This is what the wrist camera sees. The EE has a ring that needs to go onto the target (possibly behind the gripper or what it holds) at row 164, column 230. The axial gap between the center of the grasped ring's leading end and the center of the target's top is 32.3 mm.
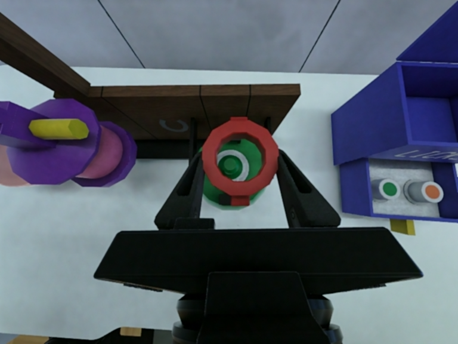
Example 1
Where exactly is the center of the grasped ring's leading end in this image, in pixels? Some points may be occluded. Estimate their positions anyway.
[239, 160]

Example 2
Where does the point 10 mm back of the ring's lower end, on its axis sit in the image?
[240, 157]

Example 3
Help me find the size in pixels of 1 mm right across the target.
0.9

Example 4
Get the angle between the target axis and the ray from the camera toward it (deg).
12.4°

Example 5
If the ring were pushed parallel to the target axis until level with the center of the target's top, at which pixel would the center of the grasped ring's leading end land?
[237, 167]

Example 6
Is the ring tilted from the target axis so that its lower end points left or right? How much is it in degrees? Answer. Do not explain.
left, 0.1°

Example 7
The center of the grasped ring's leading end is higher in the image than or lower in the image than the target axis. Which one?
lower
